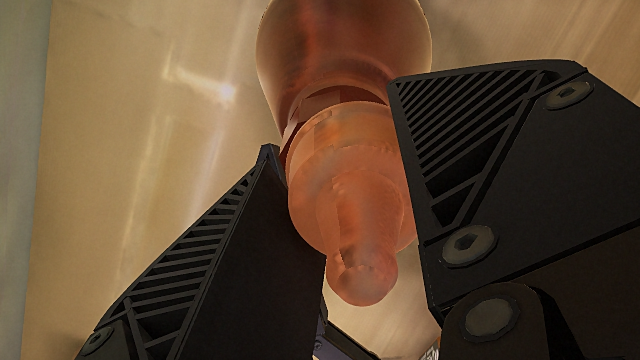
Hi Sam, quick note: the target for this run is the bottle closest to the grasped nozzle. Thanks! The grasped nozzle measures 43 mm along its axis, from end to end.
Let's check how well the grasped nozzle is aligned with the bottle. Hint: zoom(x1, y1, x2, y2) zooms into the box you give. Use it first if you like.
zoom(230, 0, 560, 330)
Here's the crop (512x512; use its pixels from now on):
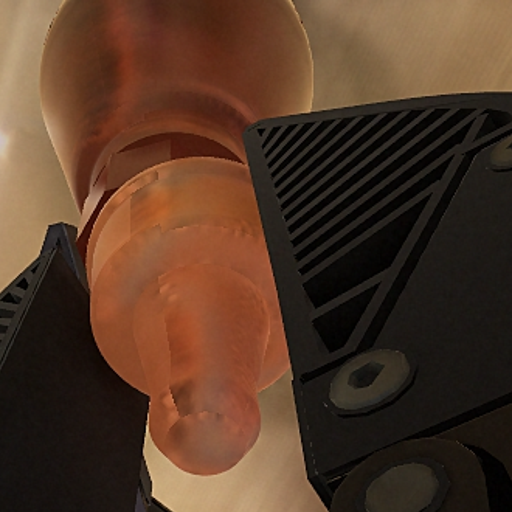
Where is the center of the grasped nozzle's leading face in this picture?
(198, 260)
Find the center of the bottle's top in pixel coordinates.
(159, 251)
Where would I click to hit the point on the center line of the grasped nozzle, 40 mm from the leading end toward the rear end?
(208, 435)
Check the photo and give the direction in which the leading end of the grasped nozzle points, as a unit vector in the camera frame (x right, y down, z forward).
[0.04, -0.47, 0.88]
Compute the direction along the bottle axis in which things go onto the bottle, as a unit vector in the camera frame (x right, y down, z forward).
[0.04, -0.50, 0.87]
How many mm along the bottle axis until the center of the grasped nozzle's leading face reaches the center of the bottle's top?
3 mm
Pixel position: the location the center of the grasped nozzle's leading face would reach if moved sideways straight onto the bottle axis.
(159, 261)
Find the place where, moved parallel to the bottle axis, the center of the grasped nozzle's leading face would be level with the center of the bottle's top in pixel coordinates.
(198, 251)
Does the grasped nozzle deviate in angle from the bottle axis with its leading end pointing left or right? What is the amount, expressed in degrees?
0°
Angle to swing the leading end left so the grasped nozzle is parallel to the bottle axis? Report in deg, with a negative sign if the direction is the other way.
0
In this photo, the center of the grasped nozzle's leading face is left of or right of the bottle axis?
right
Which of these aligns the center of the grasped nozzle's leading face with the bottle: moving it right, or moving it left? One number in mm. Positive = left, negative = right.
+6
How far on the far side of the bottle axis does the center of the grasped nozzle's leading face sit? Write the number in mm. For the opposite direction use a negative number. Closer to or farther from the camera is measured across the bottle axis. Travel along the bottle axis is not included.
0
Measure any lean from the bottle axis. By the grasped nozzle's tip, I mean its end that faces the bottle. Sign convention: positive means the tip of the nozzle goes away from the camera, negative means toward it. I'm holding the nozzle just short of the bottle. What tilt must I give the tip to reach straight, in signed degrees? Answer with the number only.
-2
